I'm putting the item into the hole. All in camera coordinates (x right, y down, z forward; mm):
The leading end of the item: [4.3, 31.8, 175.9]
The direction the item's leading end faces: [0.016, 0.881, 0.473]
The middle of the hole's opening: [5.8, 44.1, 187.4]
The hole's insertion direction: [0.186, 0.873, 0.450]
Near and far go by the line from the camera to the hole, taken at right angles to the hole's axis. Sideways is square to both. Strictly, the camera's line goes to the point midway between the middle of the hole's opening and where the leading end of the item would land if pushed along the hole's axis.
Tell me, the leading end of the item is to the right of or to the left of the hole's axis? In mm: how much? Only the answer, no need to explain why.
right, 1.0 mm

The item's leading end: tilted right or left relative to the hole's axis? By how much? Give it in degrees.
left, 10 deg

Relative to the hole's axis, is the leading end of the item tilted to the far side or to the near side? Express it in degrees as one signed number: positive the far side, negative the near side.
2

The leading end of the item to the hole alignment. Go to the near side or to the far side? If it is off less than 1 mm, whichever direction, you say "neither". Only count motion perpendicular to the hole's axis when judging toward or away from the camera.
far side
